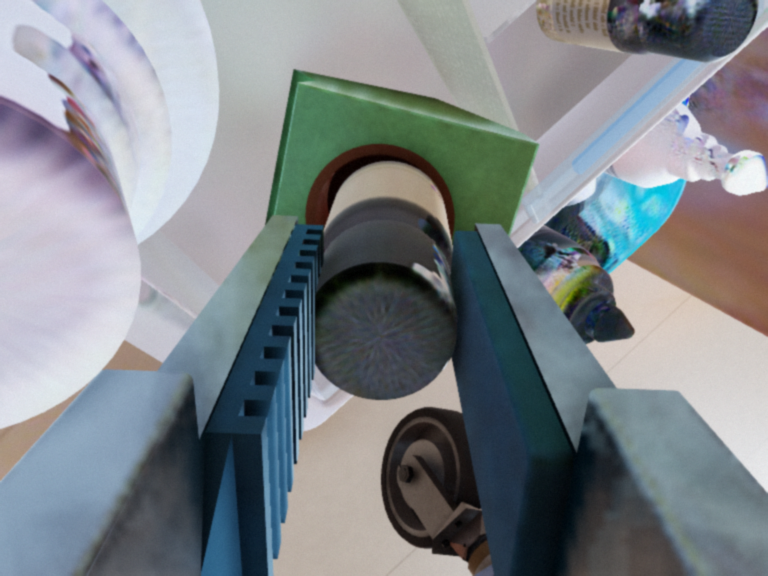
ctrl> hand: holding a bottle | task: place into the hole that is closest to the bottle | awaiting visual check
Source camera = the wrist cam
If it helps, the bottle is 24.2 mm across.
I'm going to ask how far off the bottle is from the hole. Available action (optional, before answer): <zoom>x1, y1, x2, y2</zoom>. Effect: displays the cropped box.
<zoom>230, 30, 580, 380</zoom>
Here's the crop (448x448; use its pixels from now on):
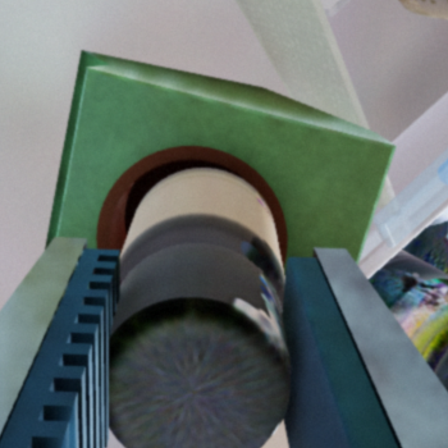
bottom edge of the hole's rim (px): (191, 321)
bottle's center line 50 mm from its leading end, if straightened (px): (179, 343)
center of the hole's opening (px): (191, 243)
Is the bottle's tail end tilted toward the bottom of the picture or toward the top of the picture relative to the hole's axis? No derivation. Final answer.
down
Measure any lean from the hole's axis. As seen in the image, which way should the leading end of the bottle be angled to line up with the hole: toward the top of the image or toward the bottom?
bottom
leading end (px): (203, 238)
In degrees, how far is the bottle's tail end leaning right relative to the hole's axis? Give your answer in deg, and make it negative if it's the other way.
+1.9
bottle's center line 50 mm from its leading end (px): (194, 360)
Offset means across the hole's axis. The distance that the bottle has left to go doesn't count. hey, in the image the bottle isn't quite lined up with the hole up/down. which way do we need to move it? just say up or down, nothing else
down
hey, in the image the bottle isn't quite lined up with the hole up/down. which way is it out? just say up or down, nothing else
up
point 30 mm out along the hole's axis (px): (176, 294)
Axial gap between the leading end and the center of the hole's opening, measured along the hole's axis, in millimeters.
Can't tell exactly from nearly end-on: roughly 0 to 12 mm. A side view would help.
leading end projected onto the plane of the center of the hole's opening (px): (204, 234)
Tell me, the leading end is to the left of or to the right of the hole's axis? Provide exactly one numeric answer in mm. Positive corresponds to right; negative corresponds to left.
+2
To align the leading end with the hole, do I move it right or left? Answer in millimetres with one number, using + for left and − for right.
+2
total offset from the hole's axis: 3 mm
